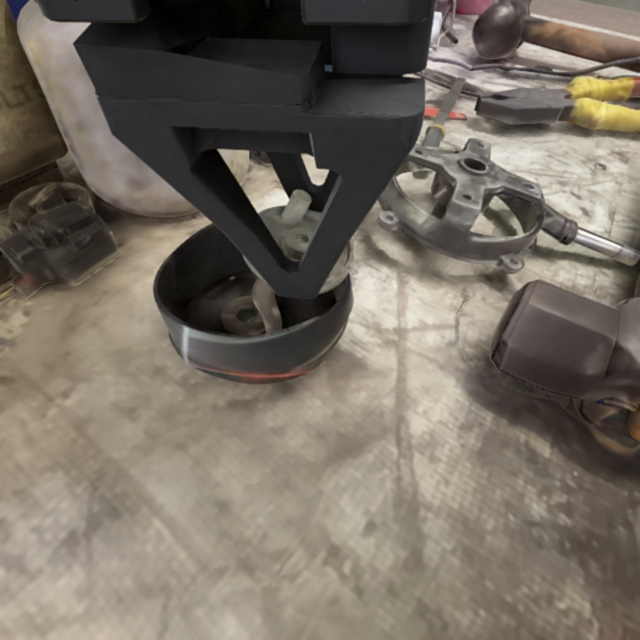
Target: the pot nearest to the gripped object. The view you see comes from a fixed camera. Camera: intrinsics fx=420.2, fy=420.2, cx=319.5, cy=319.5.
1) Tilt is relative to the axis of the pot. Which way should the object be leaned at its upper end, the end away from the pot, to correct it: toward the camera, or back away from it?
Back away from it
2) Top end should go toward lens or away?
away
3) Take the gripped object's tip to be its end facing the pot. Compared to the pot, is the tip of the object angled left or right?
Left.
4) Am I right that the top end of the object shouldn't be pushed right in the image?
Yes
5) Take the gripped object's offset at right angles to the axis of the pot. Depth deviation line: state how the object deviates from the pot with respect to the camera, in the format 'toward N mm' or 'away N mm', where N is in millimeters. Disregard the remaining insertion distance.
away 5 mm
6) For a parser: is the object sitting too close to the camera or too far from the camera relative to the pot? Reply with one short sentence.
It is too far from the camera.
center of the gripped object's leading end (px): [298, 253]
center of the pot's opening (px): [254, 271]
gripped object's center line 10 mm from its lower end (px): [302, 233]
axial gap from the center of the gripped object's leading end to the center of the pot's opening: 5 mm
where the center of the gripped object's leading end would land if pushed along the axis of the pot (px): [298, 262]
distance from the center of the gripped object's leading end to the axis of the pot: 18 mm
